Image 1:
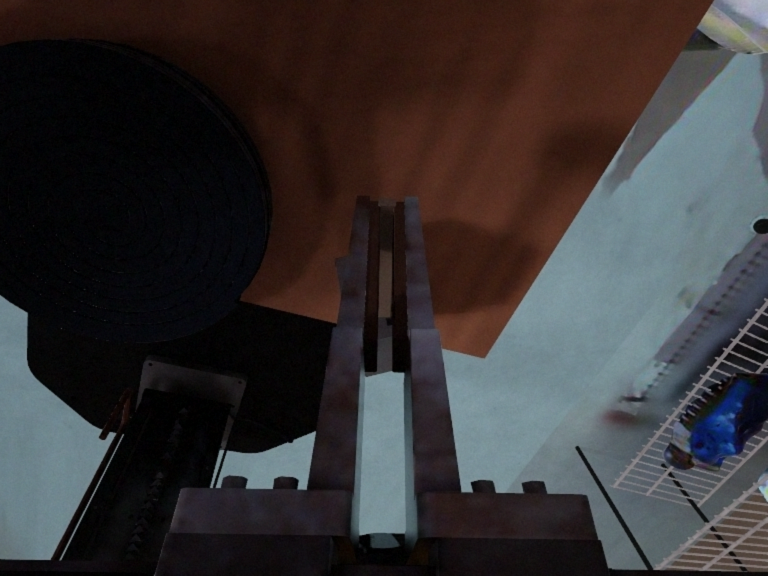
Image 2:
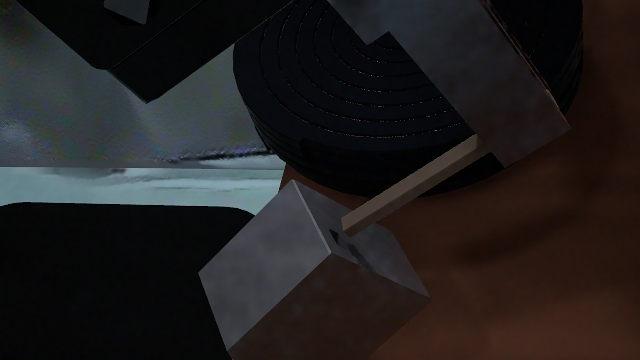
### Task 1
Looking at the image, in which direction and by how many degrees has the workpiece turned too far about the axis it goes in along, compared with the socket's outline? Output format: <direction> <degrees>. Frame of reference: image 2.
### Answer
clockwise 13
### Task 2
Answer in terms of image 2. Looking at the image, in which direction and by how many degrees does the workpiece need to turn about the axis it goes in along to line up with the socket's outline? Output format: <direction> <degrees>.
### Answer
counterclockwise 13
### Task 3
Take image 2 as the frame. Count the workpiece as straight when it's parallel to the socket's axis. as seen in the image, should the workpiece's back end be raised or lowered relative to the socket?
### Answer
it should be raised.
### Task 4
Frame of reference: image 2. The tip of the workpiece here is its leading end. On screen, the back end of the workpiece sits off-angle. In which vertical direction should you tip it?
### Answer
Up
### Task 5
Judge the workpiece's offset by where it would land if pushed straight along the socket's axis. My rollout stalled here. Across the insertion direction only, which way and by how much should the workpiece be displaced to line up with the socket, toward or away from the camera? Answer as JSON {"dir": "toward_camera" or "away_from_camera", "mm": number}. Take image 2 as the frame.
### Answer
{"dir": "toward_camera", "mm": 3.6}
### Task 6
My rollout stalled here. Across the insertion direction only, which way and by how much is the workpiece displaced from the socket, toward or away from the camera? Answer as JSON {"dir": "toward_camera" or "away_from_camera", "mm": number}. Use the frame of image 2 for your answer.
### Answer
{"dir": "away_from_camera", "mm": 3.6}
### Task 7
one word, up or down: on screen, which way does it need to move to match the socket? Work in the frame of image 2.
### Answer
down
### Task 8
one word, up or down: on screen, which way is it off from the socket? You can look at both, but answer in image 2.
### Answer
up
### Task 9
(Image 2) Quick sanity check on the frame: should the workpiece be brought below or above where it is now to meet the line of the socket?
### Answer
Below
